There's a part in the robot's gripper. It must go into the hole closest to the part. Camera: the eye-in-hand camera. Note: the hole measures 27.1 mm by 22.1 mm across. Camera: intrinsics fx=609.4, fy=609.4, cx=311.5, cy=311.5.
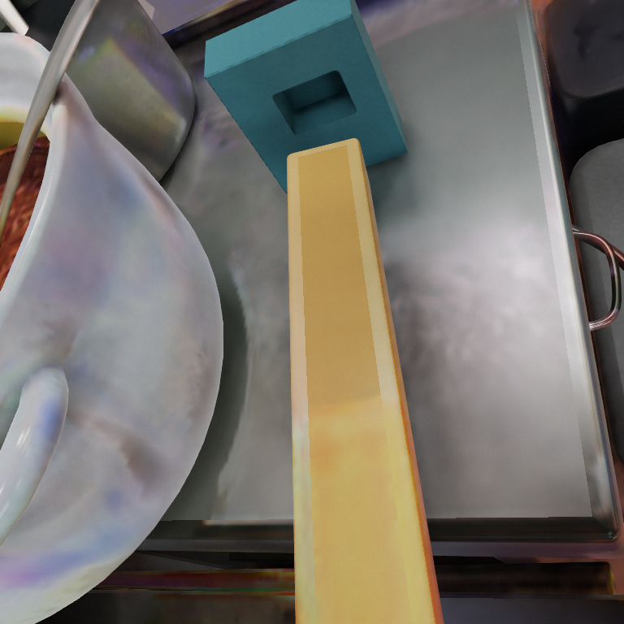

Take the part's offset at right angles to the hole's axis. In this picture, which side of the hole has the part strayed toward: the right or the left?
It has strayed toward the right.
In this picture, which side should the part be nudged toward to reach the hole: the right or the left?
It should be nudged toward the left.
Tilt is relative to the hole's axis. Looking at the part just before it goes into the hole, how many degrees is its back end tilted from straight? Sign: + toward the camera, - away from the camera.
+10.7°
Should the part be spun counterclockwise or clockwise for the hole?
Counterclockwise
